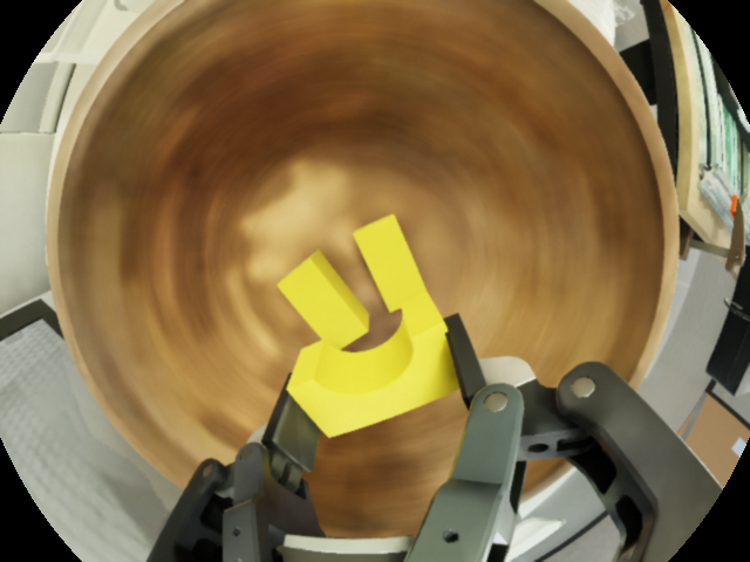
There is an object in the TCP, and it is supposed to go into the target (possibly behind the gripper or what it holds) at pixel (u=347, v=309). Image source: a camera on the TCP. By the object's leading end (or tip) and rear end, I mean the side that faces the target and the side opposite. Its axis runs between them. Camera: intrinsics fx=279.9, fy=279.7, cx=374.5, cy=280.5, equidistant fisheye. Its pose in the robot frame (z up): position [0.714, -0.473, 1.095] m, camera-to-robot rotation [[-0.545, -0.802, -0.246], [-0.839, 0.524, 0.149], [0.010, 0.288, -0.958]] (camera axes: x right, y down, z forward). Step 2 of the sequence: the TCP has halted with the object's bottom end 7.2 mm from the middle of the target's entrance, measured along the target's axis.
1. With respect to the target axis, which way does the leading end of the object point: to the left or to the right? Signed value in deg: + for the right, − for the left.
-1
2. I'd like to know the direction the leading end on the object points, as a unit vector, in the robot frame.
[0.03, 0.00, -1.00]
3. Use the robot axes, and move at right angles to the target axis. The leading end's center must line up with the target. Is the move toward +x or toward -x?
+x
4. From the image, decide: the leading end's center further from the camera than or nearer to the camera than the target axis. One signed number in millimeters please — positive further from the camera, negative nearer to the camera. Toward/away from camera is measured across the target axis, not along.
14.2
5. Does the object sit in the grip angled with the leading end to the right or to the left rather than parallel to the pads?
Left
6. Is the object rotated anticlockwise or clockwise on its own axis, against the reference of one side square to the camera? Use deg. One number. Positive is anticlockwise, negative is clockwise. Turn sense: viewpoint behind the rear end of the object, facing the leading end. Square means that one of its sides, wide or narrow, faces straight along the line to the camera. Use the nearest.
23
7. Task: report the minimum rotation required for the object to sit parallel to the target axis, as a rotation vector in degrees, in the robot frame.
[0, 1, 0]
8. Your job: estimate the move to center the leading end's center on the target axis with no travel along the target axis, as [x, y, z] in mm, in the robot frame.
[19.9, 2.4, 0.0]
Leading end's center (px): (376, 348)
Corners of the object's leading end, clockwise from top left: (301, 348), (426, 290), (450, 344), (334, 393)
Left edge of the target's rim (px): (132, 285)
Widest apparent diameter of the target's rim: 460 px
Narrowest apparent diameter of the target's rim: 445 px
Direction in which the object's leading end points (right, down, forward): [-0.03, -0.31, 0.95]
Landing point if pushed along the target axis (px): (376, 340)
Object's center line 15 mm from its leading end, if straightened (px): (377, 367)
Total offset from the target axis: 20.0 mm
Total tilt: 2 deg
